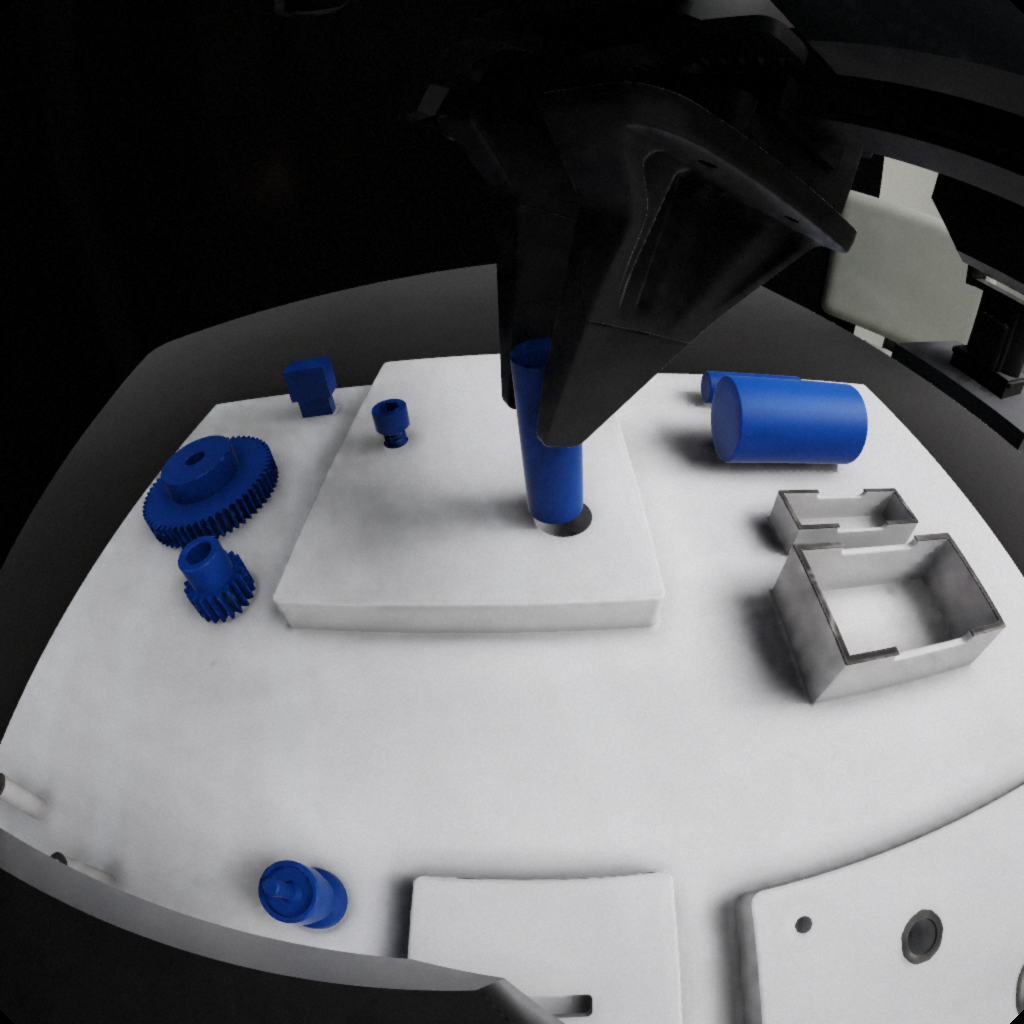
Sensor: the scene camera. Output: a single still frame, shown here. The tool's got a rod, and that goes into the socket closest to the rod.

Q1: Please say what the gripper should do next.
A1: Swing the rod's back end 3° to the right and 3° further from the camera, pivoting on its lower end. Shift the rod 2 mm to the right and 2 mm nearer to the camera. Then guide it straight in.
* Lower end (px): [555, 505]
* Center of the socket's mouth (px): [562, 515]
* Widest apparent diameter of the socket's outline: 58 px
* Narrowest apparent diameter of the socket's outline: 39 px
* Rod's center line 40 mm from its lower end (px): [546, 384]
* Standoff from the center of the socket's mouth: 2 mm
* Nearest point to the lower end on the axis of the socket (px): [562, 510]
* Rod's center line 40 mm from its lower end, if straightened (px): [555, 381]
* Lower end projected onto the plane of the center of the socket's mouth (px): [555, 511]
